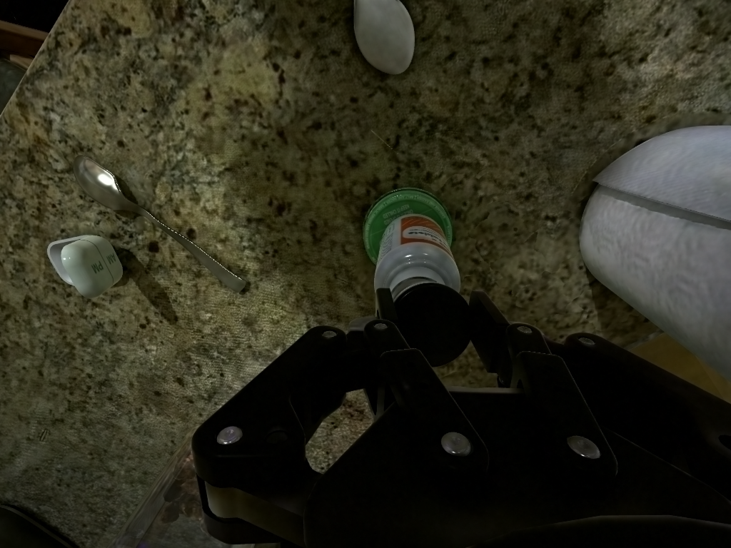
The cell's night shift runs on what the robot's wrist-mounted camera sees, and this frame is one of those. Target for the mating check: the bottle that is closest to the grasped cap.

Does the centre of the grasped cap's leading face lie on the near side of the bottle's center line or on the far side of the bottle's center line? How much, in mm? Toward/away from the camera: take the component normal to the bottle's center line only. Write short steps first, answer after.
Leading end at (425, 320), bottle at (418, 304)
Gap along the axis ≈ 8.3 mm
Pushed straight on, it lands at (424, 312)
Its miss has a component of 8.2 px to the far side
Scale that way ≈ 1.68 px/mm
Offset = 8.2 / 1.68 = 4.9 mm
Answer: far side, 4.9 mm
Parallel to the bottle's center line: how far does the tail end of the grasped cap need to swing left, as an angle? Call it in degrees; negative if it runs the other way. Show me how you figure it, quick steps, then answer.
Leading end at (425, 320)
10 mm back along its center line: (429, 324)
If it were straight, that would be at (427, 330)
The difference has a component of 3.1 px right
At about 2.12 px/mm, that's 3.1 / 2.12 = 1.5 mm
Its tail end leans asin(1.5 / 10) = 9° that way, so its leading end points left
Answer: 9
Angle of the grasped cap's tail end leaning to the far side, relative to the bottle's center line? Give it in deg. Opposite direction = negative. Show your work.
Leading end at (425, 320)
10 mm back along its center line: (429, 324)
If it were straight, that would be at (427, 330)
The difference has a component of 5.6 px to the near side
At about 1.81 px/mm, that's 5.6 / 1.81 = 3.1 mm
Its tail end leans asin(3.1 / 10) = 18° that way, so its leading end points to the far side
Answer: -18
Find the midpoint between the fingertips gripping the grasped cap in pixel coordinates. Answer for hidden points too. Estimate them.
(427, 306)
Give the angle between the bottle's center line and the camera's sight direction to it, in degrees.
28°
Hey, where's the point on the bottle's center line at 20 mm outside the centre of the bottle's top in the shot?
(420, 324)
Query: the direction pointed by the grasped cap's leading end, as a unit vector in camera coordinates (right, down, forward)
[0.00, -0.06, 1.00]
